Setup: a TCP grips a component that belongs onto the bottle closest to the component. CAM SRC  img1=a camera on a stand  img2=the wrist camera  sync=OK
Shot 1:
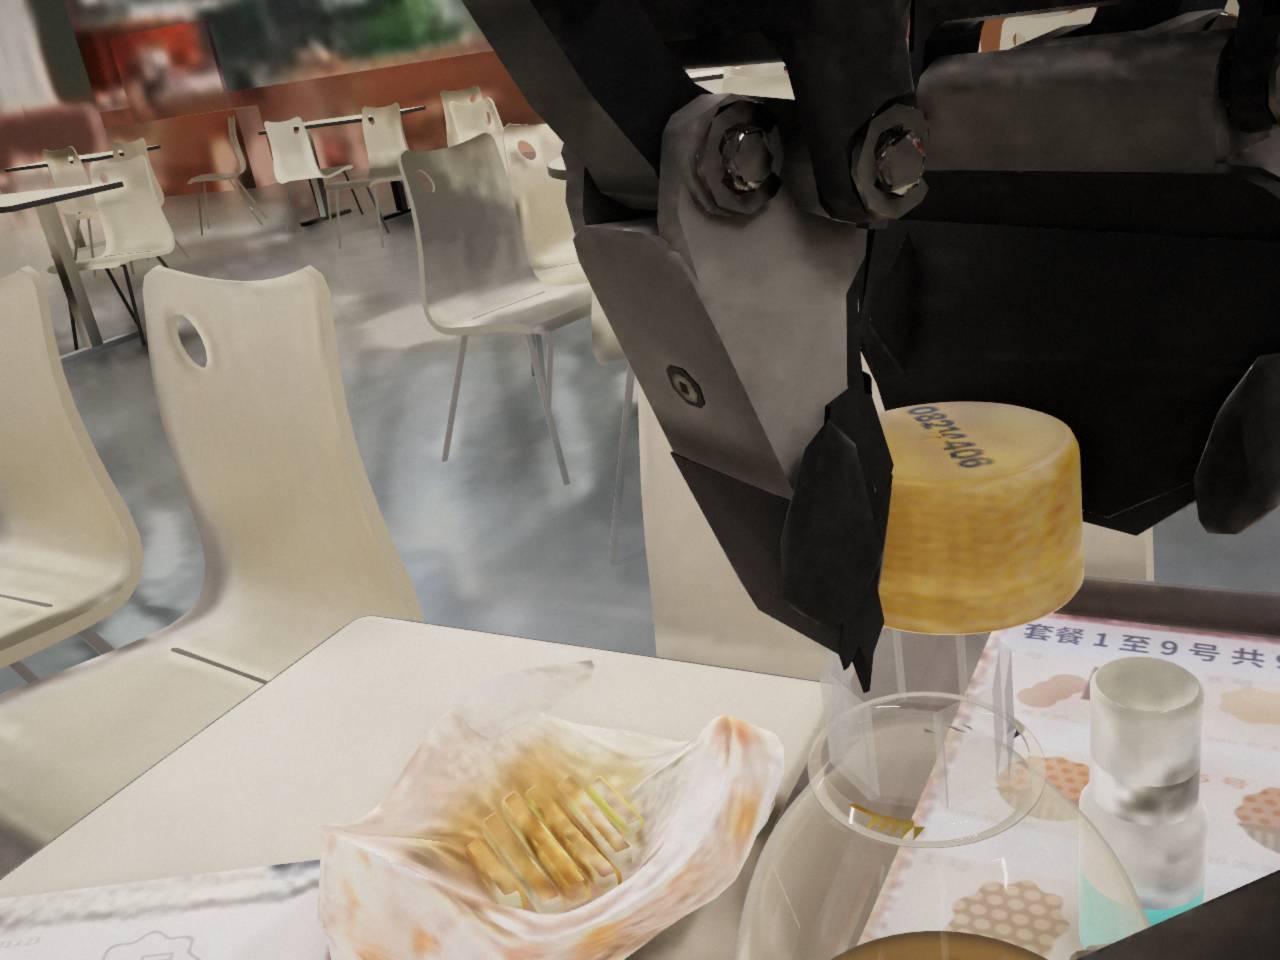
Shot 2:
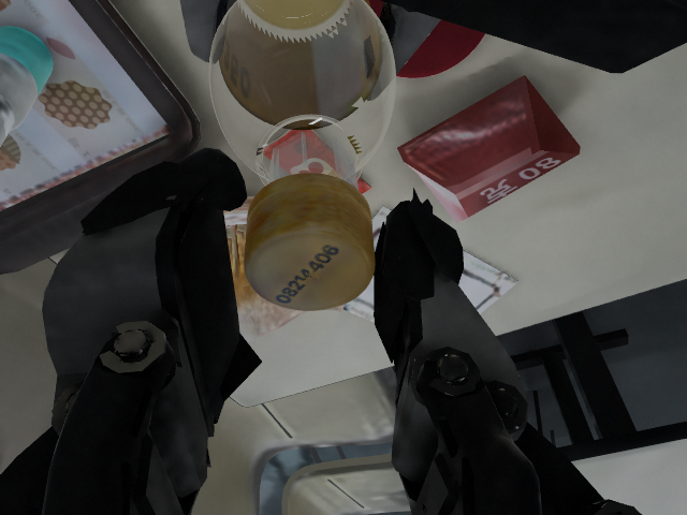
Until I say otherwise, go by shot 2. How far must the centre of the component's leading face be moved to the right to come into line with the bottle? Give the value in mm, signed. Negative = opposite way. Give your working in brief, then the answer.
Leading end at [309, 219], bottle at [313, 198]
Gap along the axis ≈ 13.6 mm
Pushed straight on, it lands at [307, 183]
Its miss has a component of 4.9 px to the left
Scale that way ≈ 3.9 px/mm
Offset = 4.9 / 3.9 = 1.3 mm
So: +1.3
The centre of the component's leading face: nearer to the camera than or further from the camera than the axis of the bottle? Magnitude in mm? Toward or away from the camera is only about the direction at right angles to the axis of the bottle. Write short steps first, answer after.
Shot 2: leading end at [309, 219], bottle at [313, 198]
Shot 1: leading end at [950, 574], bottle at [915, 661]
Let g be the gap along the axis, d the offset away from shot 2's camera, and s the offset to the right in shot 2
s ≈ -1.2 mm
In shot 2 it looks 4.8 mm out along the axis: 0.64 g + 0.77 d + 0.01 s = 4.8
In shot 1 it looks 4.7 mm across the axis (right is positive): -0.75 d - 0.66 s = 4.7
Solving: g = 13.8 mm, d = -5.2 mm
So: 5.2 mm nearer
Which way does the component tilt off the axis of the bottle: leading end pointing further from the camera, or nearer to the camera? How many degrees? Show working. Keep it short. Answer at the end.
Leading end at [309, 219]
10 mm back along its center line: [309, 250]
If it were straight, that would be at [311, 249]
The difference has a component of 1.1 px further from the camera
At about 3.14 px/mm, that's 1.1 / 3.14 = 0.4 mm
Its back end leans asin(0.4 / 10) = 2° that way, so its leading end points nearer to the camera
So: 2 degrees nearer
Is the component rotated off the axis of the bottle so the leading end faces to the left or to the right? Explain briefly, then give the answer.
Leading end at [309, 219]
10 mm back along its center line: [309, 250]
If it were straight, that would be at [311, 249]
The difference has a component of 1.7 px to the left
At about 4.47 px/mm, that's 1.7 / 4.47 = 0.4 mm
Its back end leans asin(0.4 / 10) = 2° that way, so its leading end points to the right
So: Right
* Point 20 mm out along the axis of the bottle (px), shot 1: [905, 519]
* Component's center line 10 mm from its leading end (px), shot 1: [946, 496]
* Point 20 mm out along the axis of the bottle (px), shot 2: [317, 253]
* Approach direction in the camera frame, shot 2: [-0.08, -0.72, 0.69]
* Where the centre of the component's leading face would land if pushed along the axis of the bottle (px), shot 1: [955, 672]
